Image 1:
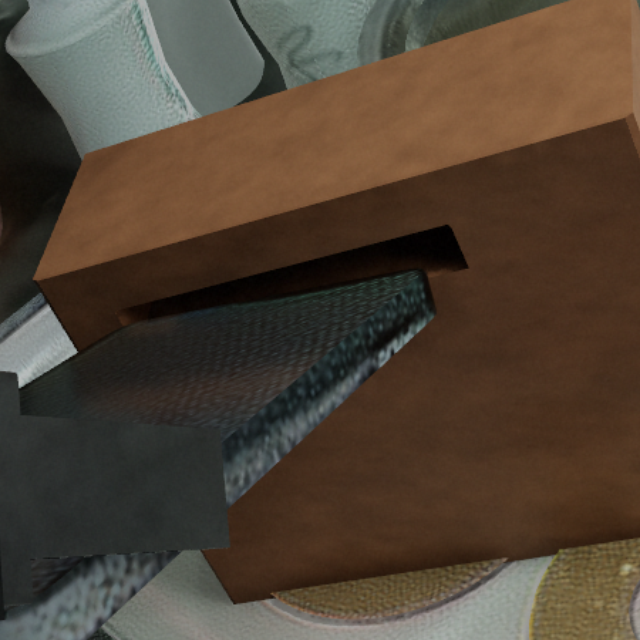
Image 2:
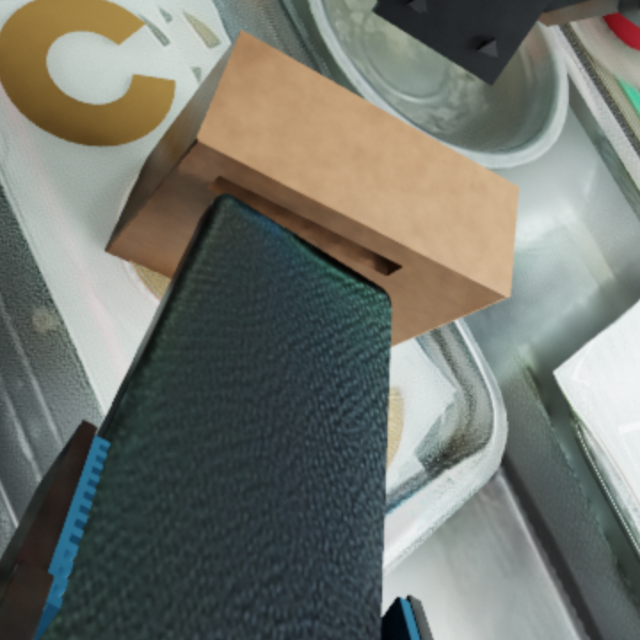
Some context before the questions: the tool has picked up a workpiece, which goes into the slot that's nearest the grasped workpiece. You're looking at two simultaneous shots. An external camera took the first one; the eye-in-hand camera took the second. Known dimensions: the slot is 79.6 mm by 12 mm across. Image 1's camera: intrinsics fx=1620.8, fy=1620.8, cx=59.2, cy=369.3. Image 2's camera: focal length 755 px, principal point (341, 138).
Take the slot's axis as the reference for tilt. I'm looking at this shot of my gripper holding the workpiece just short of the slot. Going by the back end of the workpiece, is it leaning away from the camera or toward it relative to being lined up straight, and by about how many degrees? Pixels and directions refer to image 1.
Toward the camera, 16°

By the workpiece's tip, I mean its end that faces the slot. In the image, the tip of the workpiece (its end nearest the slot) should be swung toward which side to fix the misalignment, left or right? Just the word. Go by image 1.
left

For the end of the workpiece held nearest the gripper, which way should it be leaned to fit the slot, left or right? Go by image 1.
right

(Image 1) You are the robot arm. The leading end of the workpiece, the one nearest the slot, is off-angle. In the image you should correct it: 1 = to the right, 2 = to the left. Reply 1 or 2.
2
